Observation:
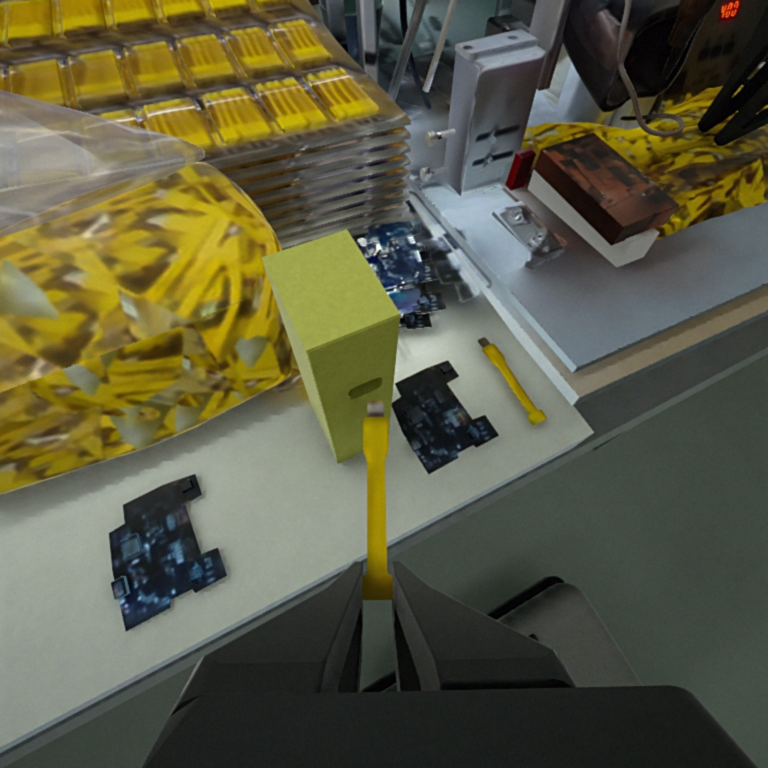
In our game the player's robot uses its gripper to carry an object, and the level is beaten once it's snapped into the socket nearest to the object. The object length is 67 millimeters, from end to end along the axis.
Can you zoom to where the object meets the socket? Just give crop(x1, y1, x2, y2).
crop(320, 320, 510, 510)
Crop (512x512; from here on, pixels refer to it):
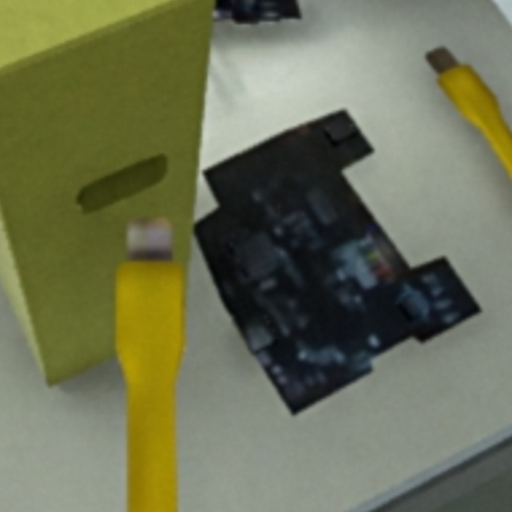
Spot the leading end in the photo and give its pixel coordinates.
(149, 220)
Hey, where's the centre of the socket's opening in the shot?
(123, 184)
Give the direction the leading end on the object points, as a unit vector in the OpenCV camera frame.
[-0.02, -0.89, 0.45]
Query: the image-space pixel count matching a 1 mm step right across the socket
6.6
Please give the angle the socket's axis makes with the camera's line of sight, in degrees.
66 degrees
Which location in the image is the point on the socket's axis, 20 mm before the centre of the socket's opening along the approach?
(182, 295)
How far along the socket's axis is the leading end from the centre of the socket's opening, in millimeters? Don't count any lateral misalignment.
10.1 mm
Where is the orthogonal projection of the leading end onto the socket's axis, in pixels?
(152, 239)
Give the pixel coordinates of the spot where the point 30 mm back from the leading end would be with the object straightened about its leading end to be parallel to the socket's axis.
(249, 407)
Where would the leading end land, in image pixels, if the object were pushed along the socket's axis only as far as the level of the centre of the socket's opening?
(119, 163)
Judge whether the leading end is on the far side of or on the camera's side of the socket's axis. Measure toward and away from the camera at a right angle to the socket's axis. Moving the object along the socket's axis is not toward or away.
camera's side
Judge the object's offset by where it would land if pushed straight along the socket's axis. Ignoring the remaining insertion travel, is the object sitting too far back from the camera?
No.
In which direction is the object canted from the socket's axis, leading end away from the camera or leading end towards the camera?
away
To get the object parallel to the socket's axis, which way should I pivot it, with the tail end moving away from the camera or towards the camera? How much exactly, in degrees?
away, 5 degrees
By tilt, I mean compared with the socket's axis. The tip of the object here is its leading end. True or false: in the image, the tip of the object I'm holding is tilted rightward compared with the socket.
True
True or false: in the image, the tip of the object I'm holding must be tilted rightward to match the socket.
False
